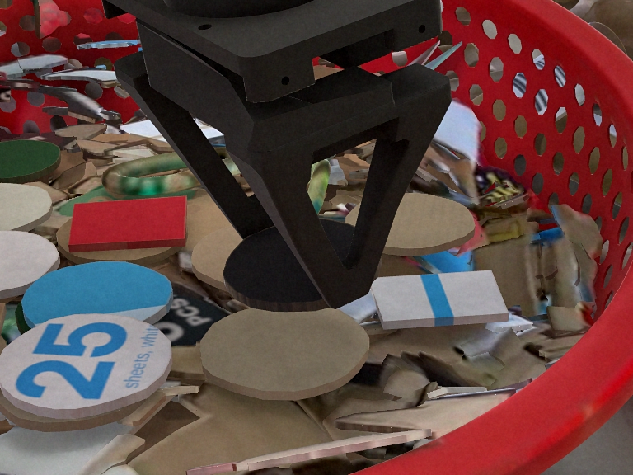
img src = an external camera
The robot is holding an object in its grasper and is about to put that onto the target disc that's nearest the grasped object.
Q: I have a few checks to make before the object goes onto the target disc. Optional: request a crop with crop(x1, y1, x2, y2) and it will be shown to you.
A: crop(120, 95, 500, 475)
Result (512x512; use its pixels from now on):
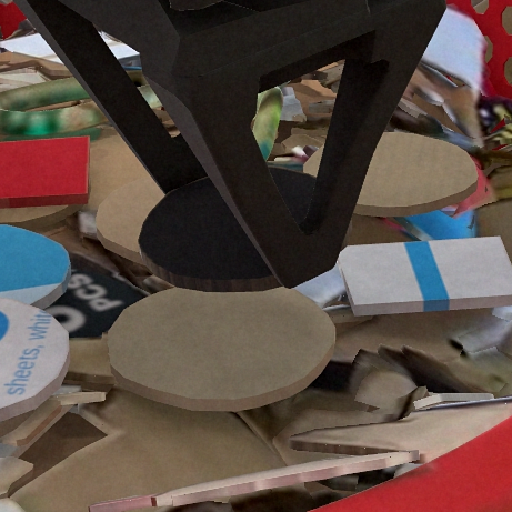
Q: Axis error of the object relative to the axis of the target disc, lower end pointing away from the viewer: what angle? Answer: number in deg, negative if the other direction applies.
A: +3
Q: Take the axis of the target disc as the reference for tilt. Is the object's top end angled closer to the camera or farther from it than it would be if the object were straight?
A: It's angled closer to the camera.
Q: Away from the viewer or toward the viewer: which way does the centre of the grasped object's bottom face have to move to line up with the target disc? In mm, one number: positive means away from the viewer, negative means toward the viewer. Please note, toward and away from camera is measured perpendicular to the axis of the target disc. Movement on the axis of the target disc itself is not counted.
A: +3
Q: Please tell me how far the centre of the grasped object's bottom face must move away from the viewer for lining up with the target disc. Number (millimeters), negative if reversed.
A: +3
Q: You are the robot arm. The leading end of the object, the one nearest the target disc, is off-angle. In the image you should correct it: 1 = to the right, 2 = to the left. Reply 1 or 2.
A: 2
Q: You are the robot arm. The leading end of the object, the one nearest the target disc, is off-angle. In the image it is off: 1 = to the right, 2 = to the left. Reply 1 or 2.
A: 1
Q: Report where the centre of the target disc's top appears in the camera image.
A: (220, 335)
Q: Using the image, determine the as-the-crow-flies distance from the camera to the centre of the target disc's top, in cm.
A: 43.9 cm
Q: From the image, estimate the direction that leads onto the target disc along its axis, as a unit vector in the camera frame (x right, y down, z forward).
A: [0.02, 0.89, 0.45]
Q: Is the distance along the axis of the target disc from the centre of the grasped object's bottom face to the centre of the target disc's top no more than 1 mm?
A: No
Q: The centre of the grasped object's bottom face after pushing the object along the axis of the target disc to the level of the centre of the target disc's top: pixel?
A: (249, 340)
